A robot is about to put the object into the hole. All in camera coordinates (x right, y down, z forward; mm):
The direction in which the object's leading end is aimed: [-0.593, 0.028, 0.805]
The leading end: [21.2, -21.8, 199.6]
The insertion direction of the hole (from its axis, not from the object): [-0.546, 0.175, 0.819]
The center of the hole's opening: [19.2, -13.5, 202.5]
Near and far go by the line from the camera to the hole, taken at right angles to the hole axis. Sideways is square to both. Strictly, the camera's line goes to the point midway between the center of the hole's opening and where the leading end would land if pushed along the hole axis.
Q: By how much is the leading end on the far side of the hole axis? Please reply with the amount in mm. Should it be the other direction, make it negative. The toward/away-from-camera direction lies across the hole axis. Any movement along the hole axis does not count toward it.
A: 2.5
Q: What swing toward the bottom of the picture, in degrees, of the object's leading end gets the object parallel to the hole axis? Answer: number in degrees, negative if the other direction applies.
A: 9
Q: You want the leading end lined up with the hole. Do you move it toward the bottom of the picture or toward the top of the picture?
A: down
